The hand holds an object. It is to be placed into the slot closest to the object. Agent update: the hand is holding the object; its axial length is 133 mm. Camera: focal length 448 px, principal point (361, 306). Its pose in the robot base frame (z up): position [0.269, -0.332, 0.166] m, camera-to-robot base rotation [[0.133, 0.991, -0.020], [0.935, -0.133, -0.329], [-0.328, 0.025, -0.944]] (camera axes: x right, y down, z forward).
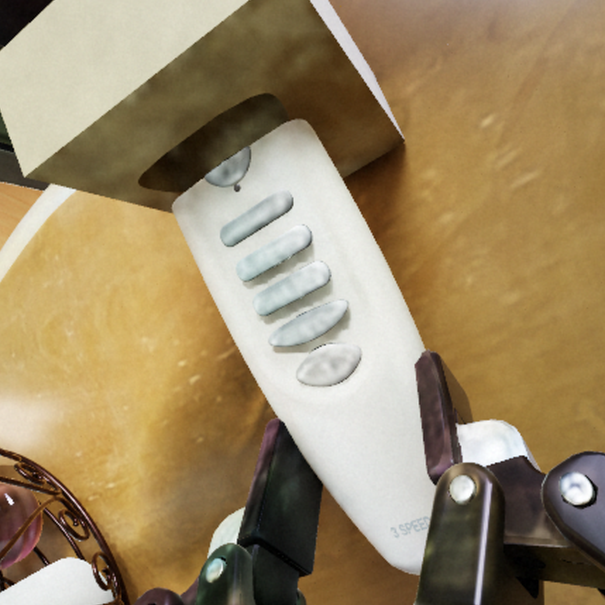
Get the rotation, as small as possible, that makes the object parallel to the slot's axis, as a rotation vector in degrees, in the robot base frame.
[2, -8, -1]

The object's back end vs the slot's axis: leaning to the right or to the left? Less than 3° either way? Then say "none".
right

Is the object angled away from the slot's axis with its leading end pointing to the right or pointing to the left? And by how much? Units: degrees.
5° left

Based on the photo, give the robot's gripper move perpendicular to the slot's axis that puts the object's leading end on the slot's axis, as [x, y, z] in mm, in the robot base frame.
[2.6, -8.5, -6.4]

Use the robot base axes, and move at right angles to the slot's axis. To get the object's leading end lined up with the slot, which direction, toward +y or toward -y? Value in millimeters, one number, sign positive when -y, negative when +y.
+8.5

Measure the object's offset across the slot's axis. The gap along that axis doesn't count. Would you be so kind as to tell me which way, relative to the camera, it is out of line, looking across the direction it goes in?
Toward the camera

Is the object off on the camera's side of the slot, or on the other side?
the camera's side

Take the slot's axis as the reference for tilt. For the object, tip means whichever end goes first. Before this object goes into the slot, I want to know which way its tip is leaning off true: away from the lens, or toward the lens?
Toward the lens

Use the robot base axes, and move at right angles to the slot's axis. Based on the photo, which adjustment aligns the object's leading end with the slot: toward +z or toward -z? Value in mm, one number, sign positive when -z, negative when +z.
+6.4
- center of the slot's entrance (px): (216, 149)
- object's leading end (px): (242, 165)
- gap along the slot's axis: 12.9 mm
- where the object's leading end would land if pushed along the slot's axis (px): (225, 127)
